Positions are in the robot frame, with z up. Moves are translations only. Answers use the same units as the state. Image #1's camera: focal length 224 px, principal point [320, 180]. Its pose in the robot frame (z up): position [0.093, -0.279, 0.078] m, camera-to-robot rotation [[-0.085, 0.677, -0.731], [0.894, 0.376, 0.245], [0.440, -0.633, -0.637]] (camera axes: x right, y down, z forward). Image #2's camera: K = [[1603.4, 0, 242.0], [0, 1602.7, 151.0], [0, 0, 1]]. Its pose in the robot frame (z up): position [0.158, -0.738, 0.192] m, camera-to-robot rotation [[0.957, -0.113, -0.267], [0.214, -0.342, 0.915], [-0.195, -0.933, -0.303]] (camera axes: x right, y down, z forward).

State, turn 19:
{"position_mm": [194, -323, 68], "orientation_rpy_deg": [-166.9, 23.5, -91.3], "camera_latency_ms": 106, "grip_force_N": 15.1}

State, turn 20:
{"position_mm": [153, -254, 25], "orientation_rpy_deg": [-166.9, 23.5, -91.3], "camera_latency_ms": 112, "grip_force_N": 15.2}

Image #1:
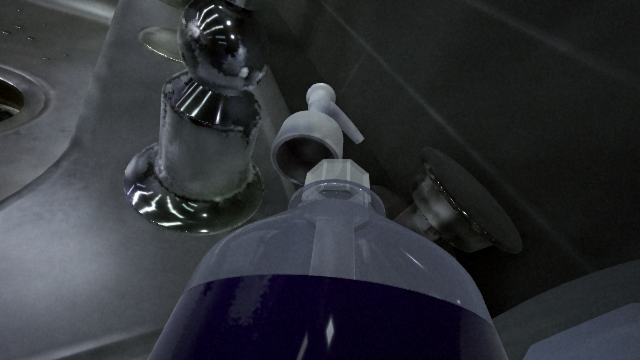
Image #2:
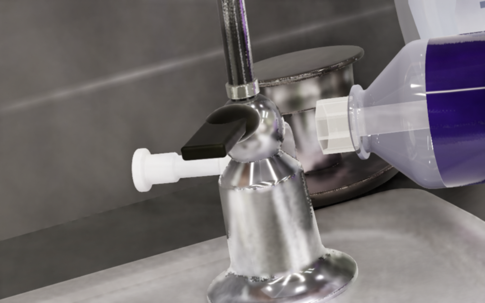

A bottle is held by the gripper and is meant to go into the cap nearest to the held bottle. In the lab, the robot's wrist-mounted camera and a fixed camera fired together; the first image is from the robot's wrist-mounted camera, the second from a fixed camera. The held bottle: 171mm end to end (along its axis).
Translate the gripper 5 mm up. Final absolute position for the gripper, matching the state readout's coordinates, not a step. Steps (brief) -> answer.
Now at [153, -254, 25]
Move by [0, 0, 5]
x: 153 + 0 = 153
y: -254 + 0 = -254
z: 25 + 5 = 30
=> [153, -254, 30]

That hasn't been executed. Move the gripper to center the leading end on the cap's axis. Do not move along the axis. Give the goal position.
[153, -263, 18]
